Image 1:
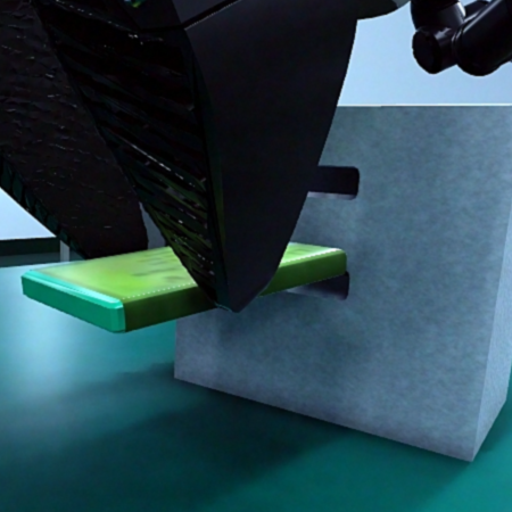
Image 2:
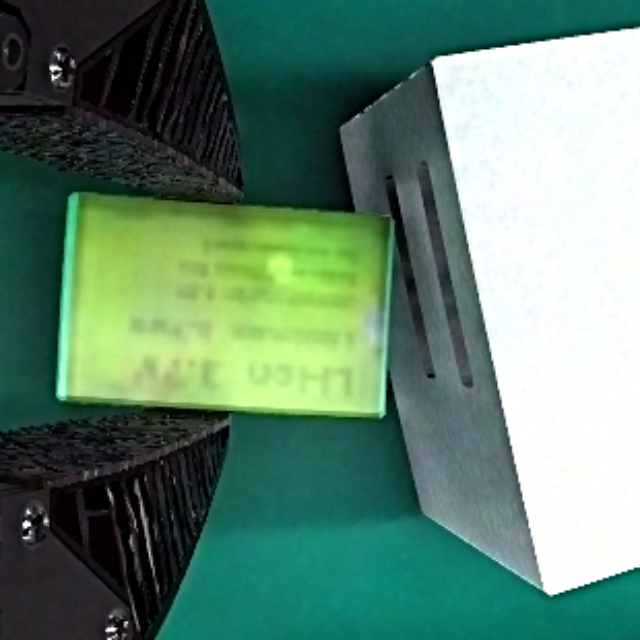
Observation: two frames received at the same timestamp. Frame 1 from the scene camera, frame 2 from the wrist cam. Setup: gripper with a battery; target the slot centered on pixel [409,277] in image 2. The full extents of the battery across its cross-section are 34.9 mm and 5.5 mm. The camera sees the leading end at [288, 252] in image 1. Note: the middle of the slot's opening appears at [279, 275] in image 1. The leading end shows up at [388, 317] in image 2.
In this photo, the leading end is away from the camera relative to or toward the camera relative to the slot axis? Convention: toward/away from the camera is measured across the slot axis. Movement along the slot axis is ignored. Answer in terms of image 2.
Toward
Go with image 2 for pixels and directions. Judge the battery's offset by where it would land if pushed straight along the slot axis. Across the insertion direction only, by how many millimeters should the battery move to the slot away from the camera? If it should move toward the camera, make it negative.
+6.7 mm
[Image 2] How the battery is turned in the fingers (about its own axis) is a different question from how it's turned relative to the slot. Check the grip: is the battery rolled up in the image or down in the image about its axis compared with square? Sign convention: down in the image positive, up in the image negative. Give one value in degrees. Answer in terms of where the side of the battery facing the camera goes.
-1.1
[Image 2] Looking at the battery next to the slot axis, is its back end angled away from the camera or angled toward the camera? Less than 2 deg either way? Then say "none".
Away
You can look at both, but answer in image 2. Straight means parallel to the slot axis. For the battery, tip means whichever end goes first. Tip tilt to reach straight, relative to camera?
4.8° away from the camera.
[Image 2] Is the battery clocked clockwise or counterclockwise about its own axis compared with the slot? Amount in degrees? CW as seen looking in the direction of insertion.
Counterclockwise, 1.8 deg
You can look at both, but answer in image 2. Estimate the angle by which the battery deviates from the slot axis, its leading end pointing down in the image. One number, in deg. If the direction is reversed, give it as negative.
+15.9
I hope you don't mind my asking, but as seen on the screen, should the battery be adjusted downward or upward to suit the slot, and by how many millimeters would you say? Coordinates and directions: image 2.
Upward, 6.0 mm
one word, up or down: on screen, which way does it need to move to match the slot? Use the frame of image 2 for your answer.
up
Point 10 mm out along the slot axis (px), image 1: [258, 280]
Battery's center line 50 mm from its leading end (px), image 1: [93, 293]
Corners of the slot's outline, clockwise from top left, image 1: [218, 251], [350, 270], [347, 302], [217, 279]
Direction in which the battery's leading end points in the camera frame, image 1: [0.74, -0.20, 0.64]
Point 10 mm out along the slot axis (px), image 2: [355, 289]
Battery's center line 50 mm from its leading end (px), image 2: [97, 298]
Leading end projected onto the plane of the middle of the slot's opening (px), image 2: [425, 309]
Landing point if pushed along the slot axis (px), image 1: [302, 249]
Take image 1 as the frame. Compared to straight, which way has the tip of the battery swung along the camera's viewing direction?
Toward the camera
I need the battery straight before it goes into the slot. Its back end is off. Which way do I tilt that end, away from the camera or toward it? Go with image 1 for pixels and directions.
Toward the camera.
